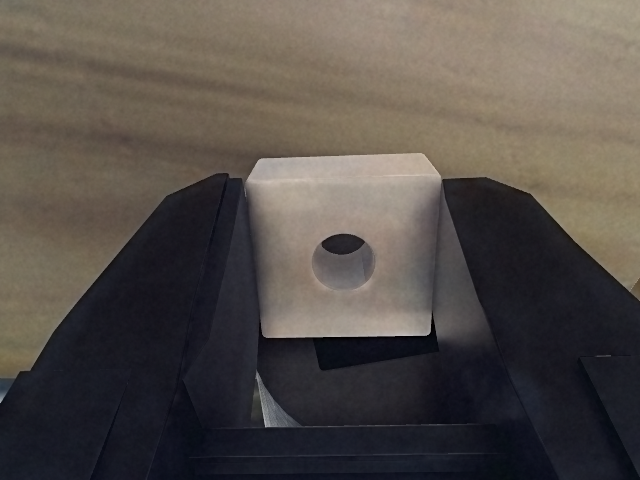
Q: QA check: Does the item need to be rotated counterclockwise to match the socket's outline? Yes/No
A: Yes
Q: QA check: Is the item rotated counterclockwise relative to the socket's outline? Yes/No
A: No
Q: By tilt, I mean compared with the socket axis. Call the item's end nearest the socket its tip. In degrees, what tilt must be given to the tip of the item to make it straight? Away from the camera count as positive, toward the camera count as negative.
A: +13.0°
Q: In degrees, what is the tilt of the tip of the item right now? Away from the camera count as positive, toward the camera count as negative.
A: -13.0°
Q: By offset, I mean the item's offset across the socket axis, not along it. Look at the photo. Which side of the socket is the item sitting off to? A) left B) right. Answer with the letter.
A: A
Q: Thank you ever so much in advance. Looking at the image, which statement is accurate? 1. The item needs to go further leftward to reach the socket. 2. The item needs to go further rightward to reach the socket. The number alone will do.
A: 2
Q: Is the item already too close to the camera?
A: Yes
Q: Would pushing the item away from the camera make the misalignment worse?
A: No
